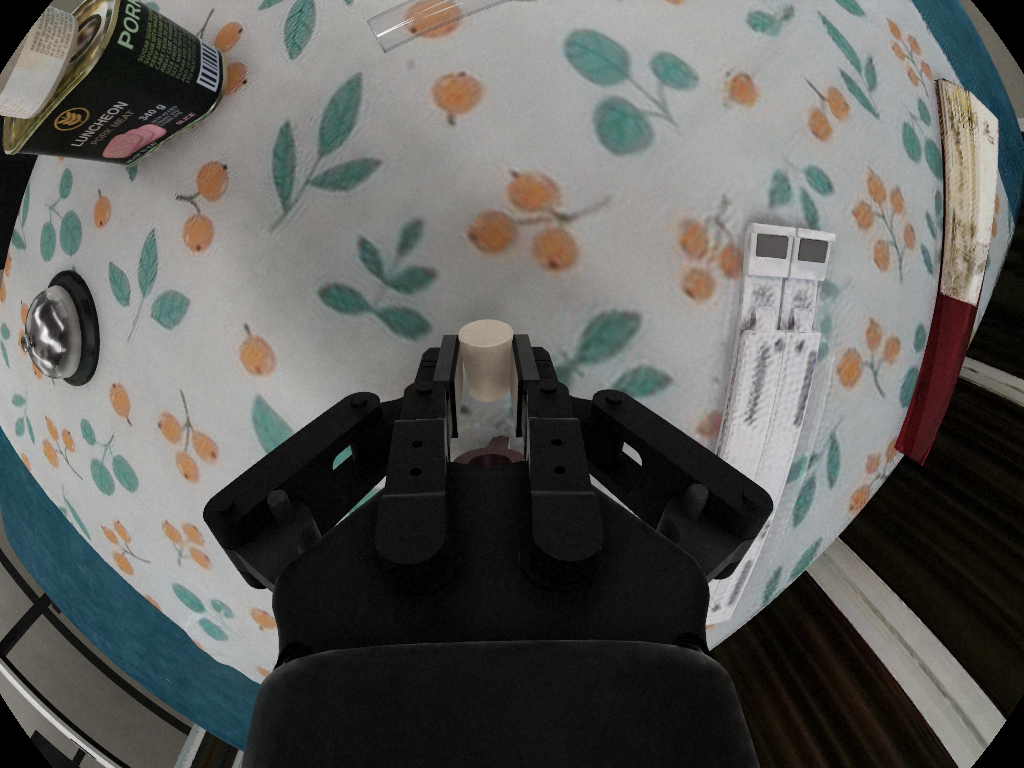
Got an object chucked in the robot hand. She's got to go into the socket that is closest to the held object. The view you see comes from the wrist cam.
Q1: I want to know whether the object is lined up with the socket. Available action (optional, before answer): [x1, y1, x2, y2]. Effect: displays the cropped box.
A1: [410, 280, 690, 560]
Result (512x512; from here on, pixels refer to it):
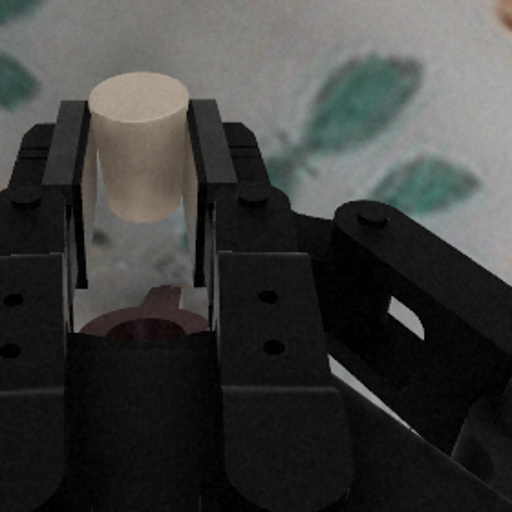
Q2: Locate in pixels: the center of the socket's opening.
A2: [145, 336]
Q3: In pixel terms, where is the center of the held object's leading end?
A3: [144, 200]
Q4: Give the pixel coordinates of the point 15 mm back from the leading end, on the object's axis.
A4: [141, 143]
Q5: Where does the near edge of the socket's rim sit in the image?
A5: [146, 356]
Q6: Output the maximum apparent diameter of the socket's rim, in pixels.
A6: 81
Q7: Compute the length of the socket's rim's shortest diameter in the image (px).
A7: 38
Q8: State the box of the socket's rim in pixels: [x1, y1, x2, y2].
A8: [105, 318, 185, 356]
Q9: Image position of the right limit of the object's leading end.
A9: [181, 198]
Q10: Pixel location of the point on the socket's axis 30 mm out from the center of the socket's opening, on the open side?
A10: [137, 219]
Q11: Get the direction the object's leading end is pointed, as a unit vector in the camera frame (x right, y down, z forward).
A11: [0.02, 0.79, 0.61]
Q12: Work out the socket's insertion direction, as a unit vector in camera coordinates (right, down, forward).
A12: [0.04, 0.95, 0.30]
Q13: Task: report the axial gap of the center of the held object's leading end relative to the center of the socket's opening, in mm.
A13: 35.9
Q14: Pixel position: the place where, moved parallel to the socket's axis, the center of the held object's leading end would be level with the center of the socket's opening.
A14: [153, 344]
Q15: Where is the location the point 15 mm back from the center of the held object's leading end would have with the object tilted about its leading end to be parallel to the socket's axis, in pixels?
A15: [140, 134]
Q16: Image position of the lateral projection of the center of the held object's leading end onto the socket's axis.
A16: [136, 195]
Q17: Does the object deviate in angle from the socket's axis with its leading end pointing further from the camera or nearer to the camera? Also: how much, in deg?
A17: 20° further
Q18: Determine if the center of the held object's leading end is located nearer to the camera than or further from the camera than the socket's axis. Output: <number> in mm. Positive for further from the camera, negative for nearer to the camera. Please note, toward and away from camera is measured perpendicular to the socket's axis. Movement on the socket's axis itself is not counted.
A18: -4.5
